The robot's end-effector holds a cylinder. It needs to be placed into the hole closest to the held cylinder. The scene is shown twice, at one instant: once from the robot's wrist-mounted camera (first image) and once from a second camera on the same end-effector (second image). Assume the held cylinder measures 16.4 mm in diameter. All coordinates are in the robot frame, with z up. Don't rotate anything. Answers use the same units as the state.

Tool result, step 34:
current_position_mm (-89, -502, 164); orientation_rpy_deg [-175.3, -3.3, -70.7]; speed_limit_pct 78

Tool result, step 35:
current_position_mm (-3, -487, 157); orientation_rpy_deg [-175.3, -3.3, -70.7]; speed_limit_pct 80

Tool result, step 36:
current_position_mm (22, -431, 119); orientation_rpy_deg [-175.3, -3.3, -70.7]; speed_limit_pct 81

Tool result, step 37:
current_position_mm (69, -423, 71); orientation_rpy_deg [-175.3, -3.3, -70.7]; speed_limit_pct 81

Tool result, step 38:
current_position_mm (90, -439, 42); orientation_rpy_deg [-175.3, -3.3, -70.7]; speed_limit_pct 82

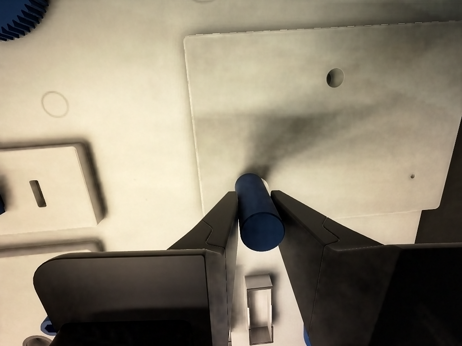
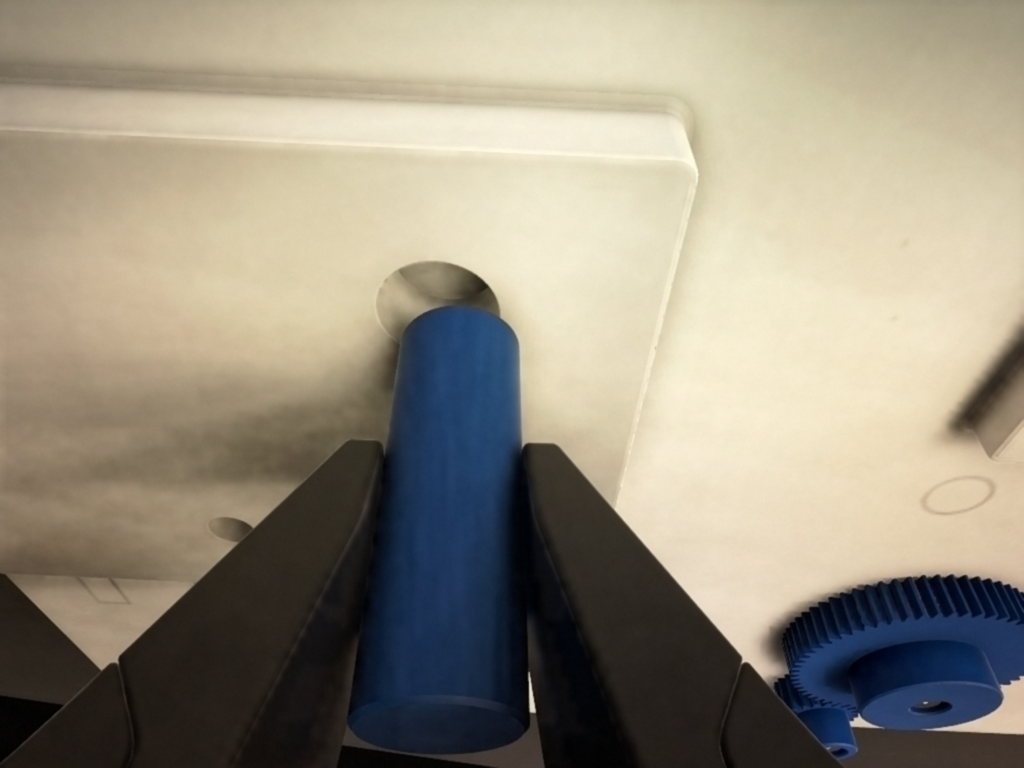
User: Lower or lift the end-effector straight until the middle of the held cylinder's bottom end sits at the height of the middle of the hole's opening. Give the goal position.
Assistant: (90, -439, 39)

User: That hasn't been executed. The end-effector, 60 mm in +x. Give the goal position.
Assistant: (150, -439, 42)
